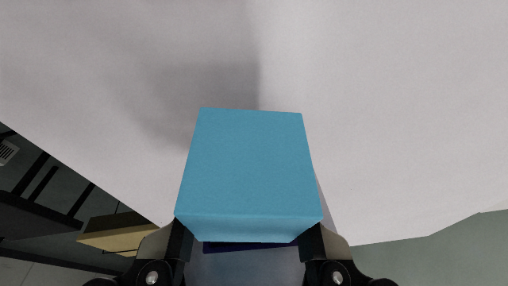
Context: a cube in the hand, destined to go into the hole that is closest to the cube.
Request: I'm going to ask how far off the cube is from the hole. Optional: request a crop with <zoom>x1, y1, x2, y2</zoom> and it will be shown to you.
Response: <zoom>150, 106, 330, 286</zoom>
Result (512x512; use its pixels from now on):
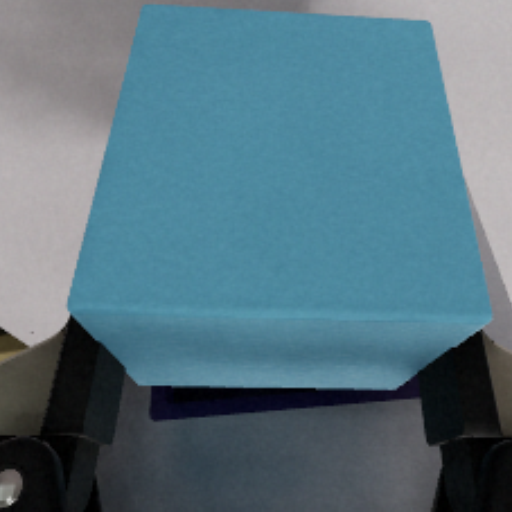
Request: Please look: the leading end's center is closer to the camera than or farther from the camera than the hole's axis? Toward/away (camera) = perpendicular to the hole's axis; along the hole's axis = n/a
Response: closer
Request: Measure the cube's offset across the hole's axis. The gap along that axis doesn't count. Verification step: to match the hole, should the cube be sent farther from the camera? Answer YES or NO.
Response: YES
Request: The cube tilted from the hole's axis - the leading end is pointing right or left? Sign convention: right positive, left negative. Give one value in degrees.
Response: 1
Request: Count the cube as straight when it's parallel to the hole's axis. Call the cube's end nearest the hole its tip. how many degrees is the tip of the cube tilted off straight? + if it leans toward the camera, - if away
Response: -6°
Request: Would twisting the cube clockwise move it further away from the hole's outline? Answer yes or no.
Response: Yes
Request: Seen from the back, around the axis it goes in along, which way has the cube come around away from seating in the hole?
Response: Clockwise
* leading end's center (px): (272, 258)
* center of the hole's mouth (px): (281, 273)
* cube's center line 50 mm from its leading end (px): (284, 161)
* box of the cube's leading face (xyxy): [135, 154, 398, 390]
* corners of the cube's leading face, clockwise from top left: (173, 154), (375, 162), (398, 390), (135, 386)
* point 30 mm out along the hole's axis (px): (292, 220)
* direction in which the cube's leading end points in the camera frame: [-0.08, 0.59, 0.80]
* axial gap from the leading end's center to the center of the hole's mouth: 14.1 mm
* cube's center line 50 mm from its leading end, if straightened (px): (291, 140)
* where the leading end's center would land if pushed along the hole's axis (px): (268, 281)
